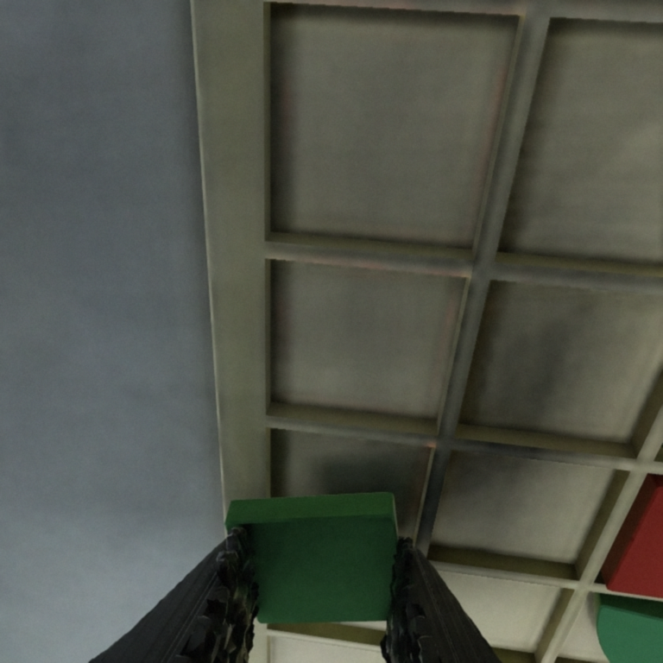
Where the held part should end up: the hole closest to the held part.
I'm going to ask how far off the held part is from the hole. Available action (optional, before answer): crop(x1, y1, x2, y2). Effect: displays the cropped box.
crop(180, 323, 520, 663)
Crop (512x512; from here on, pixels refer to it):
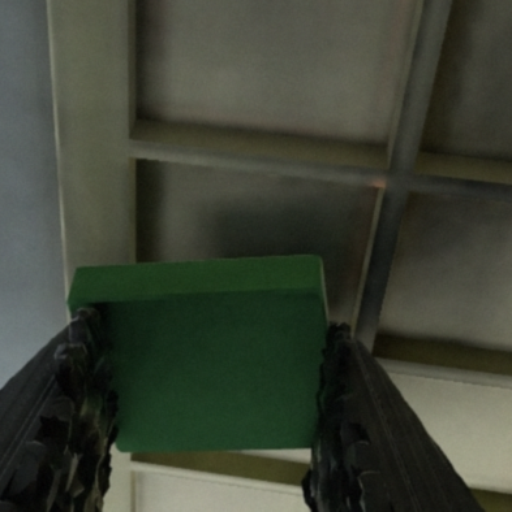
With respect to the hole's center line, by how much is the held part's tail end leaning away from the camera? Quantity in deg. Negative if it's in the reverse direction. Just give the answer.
-0.7
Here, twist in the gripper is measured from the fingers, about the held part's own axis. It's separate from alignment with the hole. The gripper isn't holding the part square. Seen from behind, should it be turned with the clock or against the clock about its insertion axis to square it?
It should be turned with the clock.
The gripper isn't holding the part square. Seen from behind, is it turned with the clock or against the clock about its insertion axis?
It's turned against the clock.
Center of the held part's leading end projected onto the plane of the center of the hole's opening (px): (222,291)
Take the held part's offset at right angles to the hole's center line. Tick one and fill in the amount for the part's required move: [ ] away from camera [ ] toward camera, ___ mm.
Toward camera, 5.6 mm
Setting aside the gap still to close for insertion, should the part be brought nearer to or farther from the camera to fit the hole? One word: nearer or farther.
nearer
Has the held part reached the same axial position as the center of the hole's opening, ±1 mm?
No
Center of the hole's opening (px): (246,261)
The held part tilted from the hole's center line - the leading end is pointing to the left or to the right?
Left
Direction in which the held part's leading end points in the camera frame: [0.07, -0.51, 0.86]
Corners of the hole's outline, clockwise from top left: (126,154), (385,186), (351,355), (128,324)
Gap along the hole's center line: 7.0 mm
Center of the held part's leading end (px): (214,341)
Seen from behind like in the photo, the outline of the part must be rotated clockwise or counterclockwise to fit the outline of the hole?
clockwise
